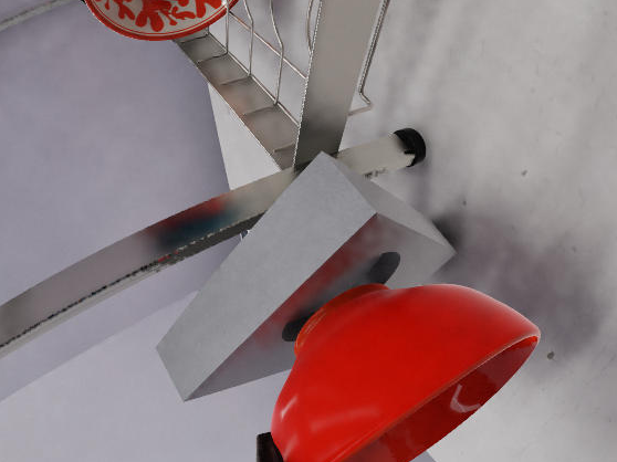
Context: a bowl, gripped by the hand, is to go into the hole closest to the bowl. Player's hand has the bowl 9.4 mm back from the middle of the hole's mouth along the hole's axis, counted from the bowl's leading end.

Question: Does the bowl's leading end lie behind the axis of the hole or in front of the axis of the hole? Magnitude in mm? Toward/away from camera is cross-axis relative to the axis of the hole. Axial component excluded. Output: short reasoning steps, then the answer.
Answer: Leading end at [344, 325], hole at [343, 299]
Gap along the axis ≈ 9.4 mm
Pushed straight in, it lands at [332, 307]
Its miss has a component of 0.4 px away from the viewer
Scale that way ≈ 0.58 px/mm
Offset = 0.4 / 0.58 = 0.7 mm
Answer: behind, 0.7 mm
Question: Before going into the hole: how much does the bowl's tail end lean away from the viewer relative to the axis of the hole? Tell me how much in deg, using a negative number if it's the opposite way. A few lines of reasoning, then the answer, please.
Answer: If it were straight, the bowl would be seen about 79° from end-on
It's seen about 63° from end-on
Its tail end leans 79 - 63 = 16° toward the viewer, so its leading end points away from the viewer
Answer: -16
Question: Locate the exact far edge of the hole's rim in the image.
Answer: [351, 312]
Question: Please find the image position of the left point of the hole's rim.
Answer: [285, 340]
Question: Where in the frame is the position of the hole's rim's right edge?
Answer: [400, 258]
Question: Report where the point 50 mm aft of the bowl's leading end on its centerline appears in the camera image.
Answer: [412, 420]
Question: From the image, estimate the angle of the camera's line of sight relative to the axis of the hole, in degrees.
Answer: 75°
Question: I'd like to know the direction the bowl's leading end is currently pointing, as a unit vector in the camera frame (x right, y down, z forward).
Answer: [-0.48, -0.70, 0.53]
